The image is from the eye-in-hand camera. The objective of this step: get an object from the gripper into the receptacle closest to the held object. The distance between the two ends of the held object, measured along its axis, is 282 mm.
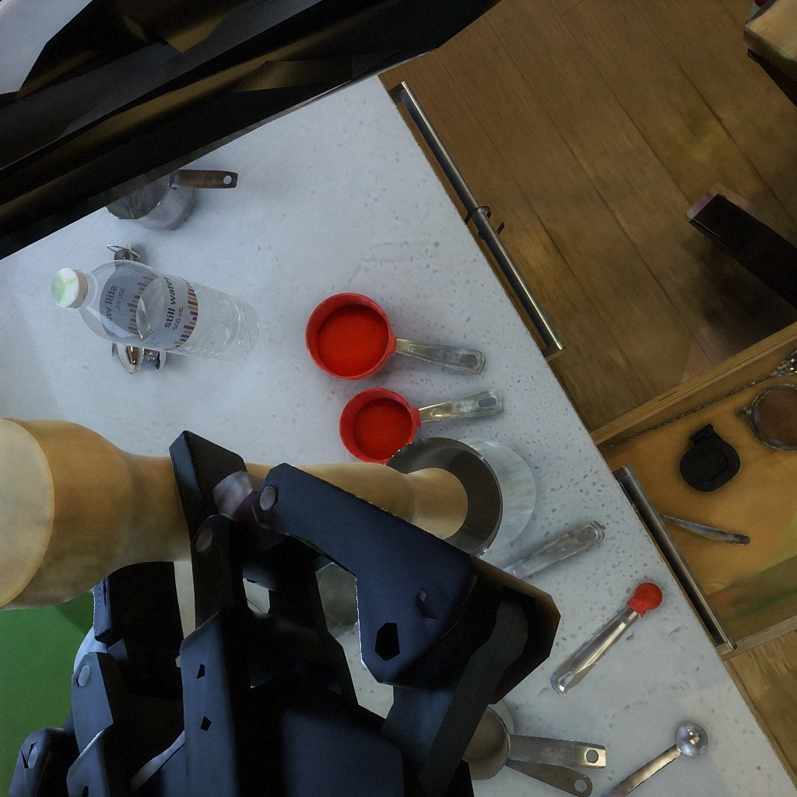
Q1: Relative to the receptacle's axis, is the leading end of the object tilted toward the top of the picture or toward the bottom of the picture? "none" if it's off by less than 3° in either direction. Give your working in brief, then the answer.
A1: Leading end at x=434, y=503
50 mm back along its center line: x=403, y=504
If it were straight, that would be at x=407, y=509
The difference has a component of 6.0 px toward the top of the picture
At about 1.95 px/mm, that's 6.0 / 1.95 = 3.1 mm
Its tail end leans asin(3.1 / 50) = 4° that way, so its leading end points toward the bottom of the picture
So: Down
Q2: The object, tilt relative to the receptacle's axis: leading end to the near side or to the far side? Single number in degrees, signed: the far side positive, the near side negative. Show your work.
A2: Leading end at x=434, y=503
50 mm back along its center line: x=403, y=504
If it were straight, that would be at x=407, y=509
The difference has a component of 3.0 px to the far side
At about 1.82 px/mm, that's 3.0 / 1.82 = 1.6 mm
Its tail end leans asin(1.6 / 50) = 2° that way, so its leading end points to the near side
So: -2
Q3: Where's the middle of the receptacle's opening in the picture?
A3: x=437, y=503
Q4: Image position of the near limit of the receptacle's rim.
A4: x=500, y=488
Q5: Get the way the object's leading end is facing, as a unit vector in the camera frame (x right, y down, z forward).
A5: [0.37, 0.14, 0.92]
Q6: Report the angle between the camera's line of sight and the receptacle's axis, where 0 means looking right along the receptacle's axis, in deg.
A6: 16°
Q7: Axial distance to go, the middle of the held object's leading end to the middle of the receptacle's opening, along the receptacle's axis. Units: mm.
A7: 5.7 mm
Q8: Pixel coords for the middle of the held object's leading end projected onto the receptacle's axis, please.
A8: x=434, y=504
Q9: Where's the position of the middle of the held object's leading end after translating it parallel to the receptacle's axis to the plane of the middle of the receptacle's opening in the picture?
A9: x=436, y=503
